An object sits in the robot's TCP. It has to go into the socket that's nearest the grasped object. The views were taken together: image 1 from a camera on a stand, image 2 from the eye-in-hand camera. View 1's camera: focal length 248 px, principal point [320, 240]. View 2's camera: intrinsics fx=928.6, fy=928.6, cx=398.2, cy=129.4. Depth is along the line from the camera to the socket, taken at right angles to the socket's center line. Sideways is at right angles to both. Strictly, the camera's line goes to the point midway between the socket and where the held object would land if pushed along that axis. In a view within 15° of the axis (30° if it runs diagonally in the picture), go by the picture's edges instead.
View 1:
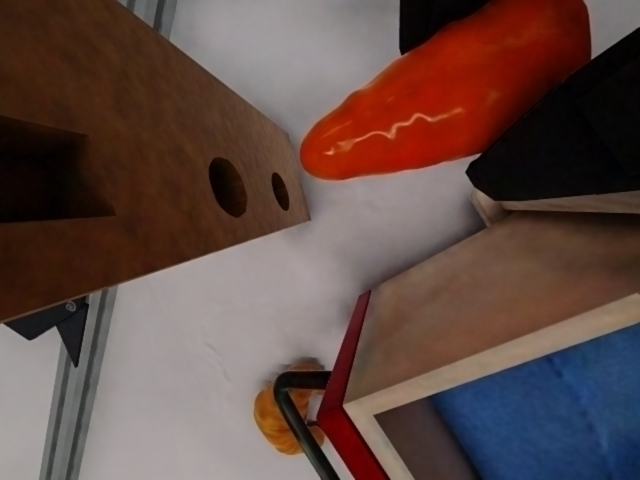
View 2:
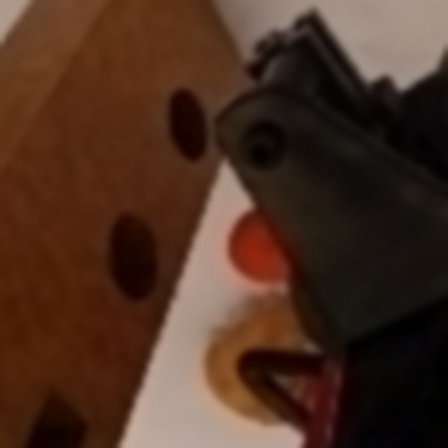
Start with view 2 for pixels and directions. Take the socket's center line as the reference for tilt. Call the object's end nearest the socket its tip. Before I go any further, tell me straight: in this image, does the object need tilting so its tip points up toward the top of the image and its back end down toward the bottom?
Yes
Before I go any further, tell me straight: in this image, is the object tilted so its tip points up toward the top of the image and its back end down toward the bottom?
No
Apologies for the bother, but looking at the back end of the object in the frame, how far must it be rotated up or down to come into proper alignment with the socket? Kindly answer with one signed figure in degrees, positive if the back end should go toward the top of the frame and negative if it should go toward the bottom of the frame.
-9°
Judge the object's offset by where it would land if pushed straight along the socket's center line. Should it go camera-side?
No.
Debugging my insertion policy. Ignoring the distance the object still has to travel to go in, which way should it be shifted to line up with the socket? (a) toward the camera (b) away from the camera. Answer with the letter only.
b
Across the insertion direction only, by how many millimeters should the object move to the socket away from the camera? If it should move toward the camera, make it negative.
+2.3 mm
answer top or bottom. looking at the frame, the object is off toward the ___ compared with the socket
bottom
